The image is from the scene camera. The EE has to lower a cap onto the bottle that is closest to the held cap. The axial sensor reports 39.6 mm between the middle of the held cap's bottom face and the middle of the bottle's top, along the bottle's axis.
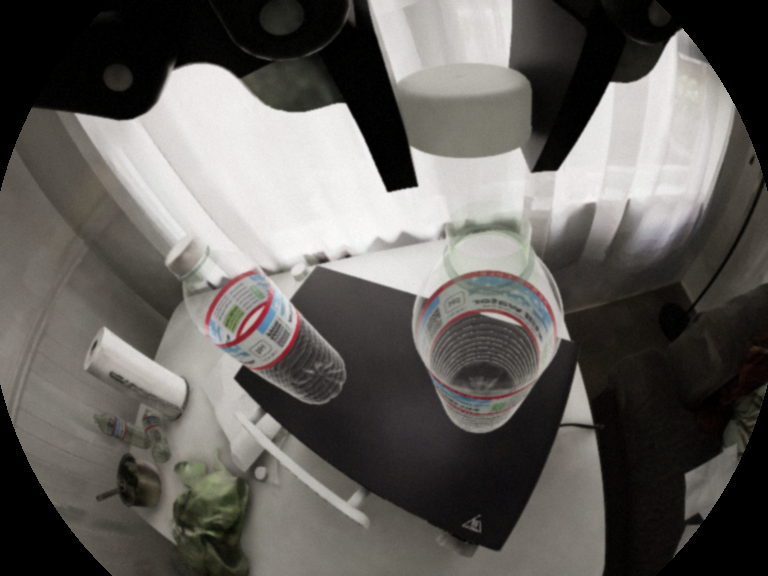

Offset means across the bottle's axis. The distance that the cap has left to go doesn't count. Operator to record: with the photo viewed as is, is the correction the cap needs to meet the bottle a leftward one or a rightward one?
Rightward
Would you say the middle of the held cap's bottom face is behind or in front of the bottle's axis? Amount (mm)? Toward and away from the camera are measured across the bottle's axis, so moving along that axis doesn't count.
Behind, 1 mm
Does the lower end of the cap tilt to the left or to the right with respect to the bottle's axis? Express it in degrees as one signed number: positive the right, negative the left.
-3
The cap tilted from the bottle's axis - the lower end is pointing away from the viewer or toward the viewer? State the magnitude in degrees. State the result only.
Away, 6°
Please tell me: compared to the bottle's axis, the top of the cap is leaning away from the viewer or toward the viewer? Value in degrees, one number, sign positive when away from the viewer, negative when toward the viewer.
-6
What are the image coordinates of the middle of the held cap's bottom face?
(466, 124)
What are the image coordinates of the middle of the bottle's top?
(488, 253)
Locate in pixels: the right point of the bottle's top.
(534, 253)
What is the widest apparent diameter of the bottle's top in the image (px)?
92 px
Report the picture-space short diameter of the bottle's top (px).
68 px
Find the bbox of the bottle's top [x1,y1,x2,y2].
[443, 223, 535, 291]
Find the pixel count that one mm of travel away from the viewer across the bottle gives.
2.4
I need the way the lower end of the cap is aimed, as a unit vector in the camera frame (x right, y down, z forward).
[0.26, 0.51, 0.82]
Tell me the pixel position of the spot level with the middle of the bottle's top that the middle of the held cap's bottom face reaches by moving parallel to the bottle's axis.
(479, 252)
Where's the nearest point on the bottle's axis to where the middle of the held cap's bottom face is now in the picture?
(480, 124)
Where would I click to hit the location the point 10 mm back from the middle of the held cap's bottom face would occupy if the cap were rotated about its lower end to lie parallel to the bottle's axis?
(458, 80)
